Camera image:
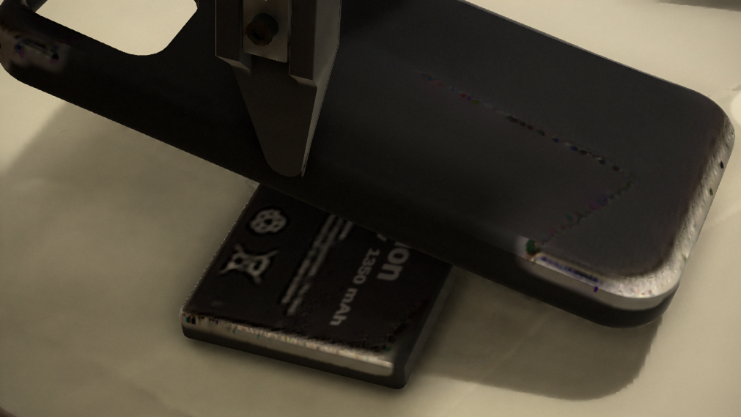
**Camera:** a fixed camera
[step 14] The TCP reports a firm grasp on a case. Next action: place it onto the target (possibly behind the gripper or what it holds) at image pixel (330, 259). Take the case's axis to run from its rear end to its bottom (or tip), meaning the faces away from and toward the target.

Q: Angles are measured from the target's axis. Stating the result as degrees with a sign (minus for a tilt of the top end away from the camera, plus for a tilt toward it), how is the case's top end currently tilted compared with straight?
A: +3.7°
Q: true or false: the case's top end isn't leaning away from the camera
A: true
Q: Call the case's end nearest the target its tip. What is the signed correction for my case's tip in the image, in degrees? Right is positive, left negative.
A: 14.7°
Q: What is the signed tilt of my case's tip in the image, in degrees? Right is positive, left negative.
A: -14.7°
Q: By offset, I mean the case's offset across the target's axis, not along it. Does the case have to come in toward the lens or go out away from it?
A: in
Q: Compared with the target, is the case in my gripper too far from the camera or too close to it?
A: It's too far from the camera.
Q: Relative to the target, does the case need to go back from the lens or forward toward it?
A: Forward toward the lens, 24.3 mm.
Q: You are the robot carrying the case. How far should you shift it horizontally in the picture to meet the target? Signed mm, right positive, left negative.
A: -11.5 mm
